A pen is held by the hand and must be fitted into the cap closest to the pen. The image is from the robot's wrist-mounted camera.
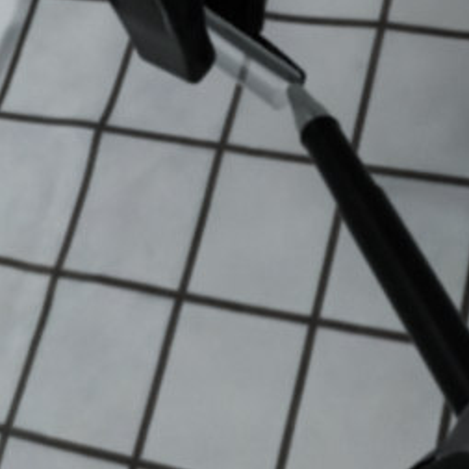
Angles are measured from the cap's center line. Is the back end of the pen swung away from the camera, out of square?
No

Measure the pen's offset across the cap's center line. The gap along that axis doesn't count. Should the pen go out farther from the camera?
Yes

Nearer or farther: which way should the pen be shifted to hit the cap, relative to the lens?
Farther

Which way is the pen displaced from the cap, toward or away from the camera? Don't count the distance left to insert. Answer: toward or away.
toward

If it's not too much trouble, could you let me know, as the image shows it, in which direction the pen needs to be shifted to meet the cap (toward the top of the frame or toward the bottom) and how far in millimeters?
Toward the bottom of the frame, 1.3 mm

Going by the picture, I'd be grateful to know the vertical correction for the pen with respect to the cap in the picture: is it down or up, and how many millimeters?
Down, 1.3 mm

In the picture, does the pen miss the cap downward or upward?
It misses upward in the picture.

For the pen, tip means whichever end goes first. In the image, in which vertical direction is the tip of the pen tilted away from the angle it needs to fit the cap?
Up
